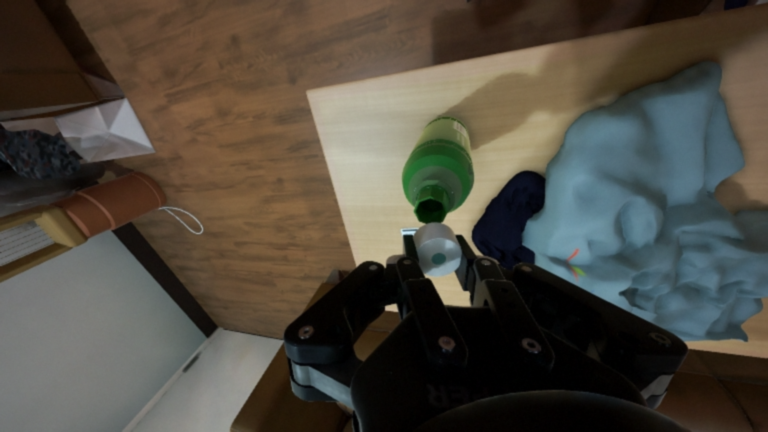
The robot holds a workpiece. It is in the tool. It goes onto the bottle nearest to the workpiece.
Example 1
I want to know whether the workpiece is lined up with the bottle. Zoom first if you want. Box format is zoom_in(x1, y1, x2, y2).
zoom_in(390, 190, 490, 290)
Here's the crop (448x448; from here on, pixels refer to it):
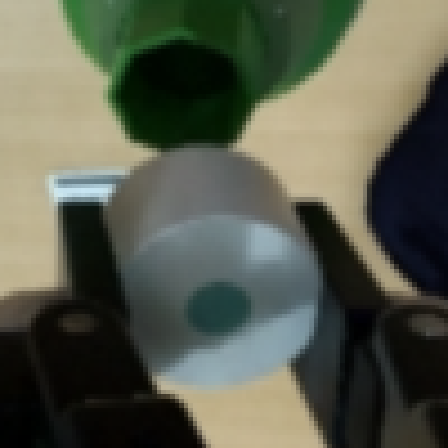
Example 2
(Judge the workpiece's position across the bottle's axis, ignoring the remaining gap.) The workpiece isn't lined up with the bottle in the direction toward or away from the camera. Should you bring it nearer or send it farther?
Nearer
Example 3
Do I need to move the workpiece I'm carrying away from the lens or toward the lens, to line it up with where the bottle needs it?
I need to move it toward the lens.
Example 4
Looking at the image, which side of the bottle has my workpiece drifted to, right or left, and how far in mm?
Right, 5.4 mm
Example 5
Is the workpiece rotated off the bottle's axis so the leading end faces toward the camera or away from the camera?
away
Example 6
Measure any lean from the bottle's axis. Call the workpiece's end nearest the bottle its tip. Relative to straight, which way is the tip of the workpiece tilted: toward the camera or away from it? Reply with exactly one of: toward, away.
away
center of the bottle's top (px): (181, 96)
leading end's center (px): (194, 226)
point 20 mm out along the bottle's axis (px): (167, 165)
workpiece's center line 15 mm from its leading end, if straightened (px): (185, 289)
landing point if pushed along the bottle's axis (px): (202, 170)
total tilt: 14.4°
